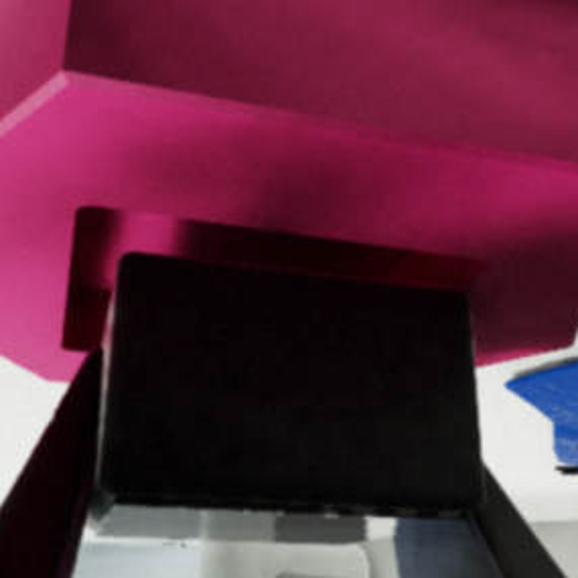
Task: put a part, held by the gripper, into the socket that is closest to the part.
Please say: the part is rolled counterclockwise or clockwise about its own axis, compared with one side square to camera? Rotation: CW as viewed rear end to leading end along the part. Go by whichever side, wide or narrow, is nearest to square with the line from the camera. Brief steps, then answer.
Across its leading end, its midline runs from (107, 312) to (400, 342)
Square to the camera, that would run from (109, 325) to (411, 331)
So it's rolled about 14° clockwise
Final answer: Clockwise
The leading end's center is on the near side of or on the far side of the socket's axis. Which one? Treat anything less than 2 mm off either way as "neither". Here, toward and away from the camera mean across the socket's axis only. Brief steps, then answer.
Leading end at (260, 328), socket at (246, 312)
Gap along the axis ≈ 0.5 mm
Pushed straight in, it lands at (260, 325)
Its miss has a component of 12.4 px to the far side
Scale that way ≈ 2.25 px/mm
Offset = 12.4 / 2.25 = 5.5 mm
Final answer: Far side
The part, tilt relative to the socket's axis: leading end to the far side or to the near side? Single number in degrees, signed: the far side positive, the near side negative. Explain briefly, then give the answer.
If it were straight, the part would be seen about 70° from end-on
It's seen about 70° from end-on
Its rear end leans 70 - 70 = 0°
Final answer: 0
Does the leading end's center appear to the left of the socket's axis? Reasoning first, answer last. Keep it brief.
Leading end at (260, 328), socket at (246, 312)
Gap along the axis ≈ 0.5 mm
Pushed straight in, it lands at (260, 325)
Its miss has a component of 14.8 px right
Scale that way ≈ 6.44 px/mm
Offset = 14.8 / 6.44 = 2.3 mm
Final answer: No
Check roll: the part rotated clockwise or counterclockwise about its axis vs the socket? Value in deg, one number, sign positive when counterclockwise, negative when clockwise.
1
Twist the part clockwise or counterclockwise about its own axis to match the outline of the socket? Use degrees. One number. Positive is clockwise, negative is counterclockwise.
1
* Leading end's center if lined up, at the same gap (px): (246, 315)
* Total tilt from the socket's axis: 0°
